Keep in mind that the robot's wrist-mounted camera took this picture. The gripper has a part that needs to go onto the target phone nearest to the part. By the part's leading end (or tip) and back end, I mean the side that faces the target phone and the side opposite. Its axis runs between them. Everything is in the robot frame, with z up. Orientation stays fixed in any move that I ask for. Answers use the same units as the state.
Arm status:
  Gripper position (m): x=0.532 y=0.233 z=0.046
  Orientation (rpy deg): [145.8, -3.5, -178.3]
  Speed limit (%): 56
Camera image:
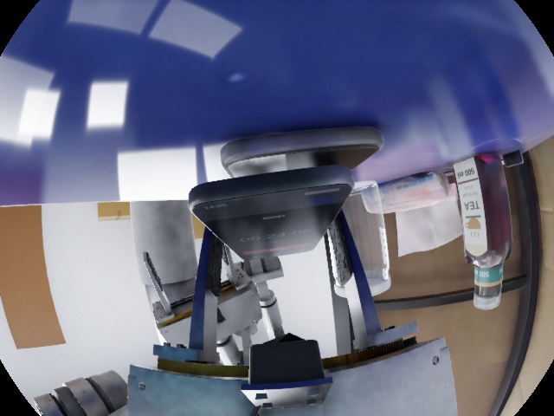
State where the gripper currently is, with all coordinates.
x=0.532 y=0.233 z=0.046
